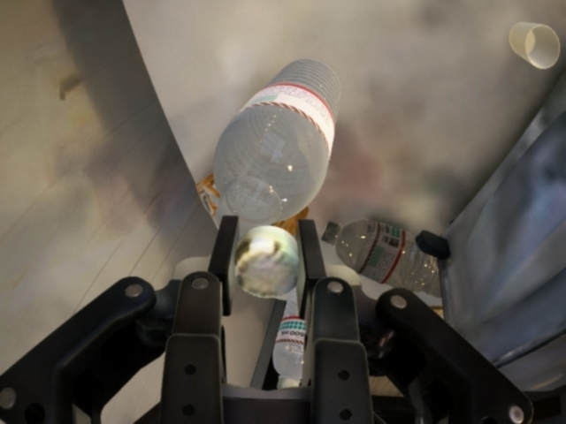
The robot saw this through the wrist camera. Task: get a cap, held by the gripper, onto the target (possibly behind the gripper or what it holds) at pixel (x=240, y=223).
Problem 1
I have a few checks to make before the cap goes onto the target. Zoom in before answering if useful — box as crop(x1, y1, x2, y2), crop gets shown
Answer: crop(210, 140, 380, 310)
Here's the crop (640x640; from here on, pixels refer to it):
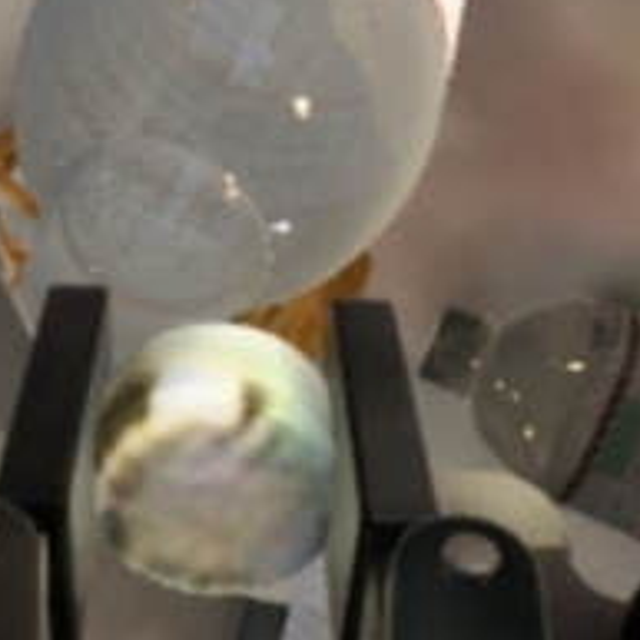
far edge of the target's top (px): [95, 375]
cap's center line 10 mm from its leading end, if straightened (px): [192, 501]
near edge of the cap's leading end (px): [256, 329]
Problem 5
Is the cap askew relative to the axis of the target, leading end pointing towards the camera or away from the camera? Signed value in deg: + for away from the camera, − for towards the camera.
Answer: 22.9
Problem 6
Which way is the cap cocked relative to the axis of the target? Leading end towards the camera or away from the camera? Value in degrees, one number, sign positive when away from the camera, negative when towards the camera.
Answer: 22.9
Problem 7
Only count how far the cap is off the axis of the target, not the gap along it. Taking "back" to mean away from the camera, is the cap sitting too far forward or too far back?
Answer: too far back
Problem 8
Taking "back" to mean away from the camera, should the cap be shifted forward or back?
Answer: forward
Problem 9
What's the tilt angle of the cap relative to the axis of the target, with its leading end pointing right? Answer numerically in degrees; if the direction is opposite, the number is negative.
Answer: -7.2
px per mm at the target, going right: 8.7
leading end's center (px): [217, 430]
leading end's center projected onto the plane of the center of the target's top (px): [235, 380]
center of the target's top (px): [115, 315]
